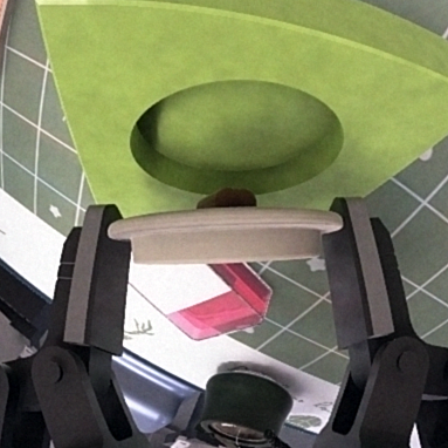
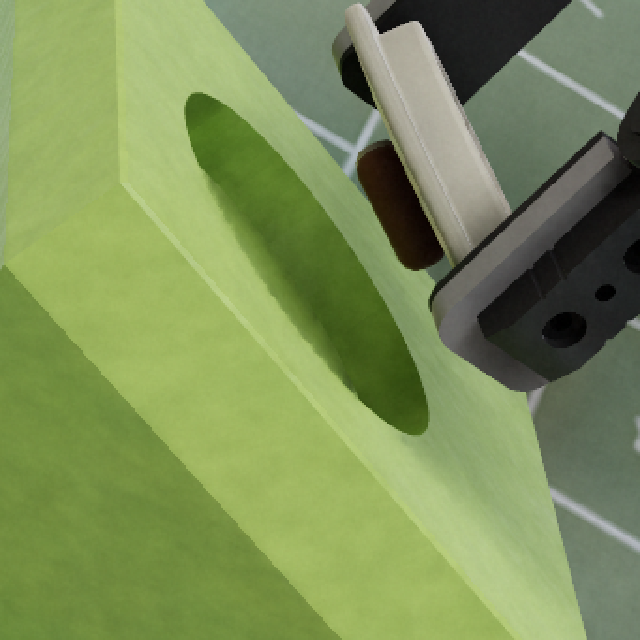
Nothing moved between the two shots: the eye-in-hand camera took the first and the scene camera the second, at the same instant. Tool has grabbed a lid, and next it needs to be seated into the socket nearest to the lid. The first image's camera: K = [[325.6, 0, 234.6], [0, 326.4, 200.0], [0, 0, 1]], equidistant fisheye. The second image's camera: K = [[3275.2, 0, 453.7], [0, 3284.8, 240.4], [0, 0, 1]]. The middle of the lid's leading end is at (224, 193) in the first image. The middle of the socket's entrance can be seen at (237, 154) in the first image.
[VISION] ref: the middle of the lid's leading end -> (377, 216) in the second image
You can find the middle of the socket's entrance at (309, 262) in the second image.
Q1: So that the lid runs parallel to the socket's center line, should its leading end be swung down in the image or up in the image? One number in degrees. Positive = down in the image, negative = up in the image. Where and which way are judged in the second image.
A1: 9.0
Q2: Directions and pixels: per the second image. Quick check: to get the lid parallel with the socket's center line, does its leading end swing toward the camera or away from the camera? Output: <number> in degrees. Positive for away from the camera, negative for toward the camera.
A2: 8.3
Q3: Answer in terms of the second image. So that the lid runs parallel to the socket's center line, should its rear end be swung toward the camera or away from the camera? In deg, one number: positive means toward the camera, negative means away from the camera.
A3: 8.3
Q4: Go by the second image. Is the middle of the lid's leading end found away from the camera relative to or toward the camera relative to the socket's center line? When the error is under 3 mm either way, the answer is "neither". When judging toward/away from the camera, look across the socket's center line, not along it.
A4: Toward
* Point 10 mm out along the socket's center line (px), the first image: (238, 184)
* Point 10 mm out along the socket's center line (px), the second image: (361, 226)
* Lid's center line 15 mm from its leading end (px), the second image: (467, 173)
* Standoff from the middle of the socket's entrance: 14 mm
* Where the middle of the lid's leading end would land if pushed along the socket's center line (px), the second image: (303, 267)
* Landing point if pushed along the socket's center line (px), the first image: (223, 149)
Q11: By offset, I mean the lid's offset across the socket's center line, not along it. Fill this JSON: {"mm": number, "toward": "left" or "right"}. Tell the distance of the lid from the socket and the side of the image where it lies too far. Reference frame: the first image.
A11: {"mm": 4, "toward": "left"}
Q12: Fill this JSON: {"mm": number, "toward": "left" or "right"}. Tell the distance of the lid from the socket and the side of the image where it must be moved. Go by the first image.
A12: {"mm": 4, "toward": "right"}
